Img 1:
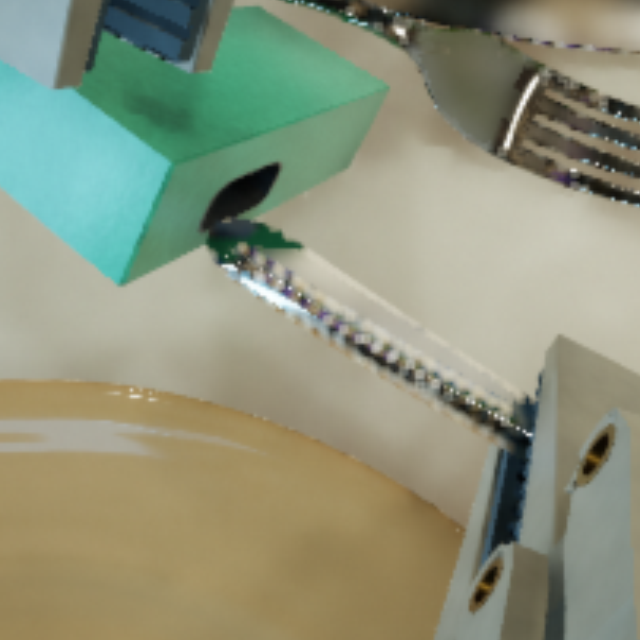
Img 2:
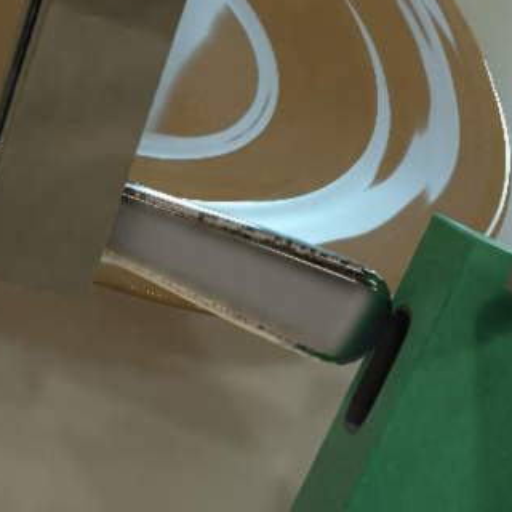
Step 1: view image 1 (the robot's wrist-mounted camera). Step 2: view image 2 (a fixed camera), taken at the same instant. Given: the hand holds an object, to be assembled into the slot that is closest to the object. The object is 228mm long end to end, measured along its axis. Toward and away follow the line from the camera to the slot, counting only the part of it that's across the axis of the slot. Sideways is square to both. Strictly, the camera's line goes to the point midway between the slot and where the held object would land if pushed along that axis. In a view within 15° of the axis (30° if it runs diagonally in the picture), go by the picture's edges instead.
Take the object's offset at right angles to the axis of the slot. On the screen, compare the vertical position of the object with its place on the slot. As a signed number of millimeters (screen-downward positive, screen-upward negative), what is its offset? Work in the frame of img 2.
-6.6 mm

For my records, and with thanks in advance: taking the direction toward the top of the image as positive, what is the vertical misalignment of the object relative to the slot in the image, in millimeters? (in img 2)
+6.6 mm

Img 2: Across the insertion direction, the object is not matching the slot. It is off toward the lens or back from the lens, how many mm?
Back from the lens, 3.1 mm.

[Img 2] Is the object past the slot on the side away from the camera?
Yes

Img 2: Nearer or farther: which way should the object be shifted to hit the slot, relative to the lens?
Nearer
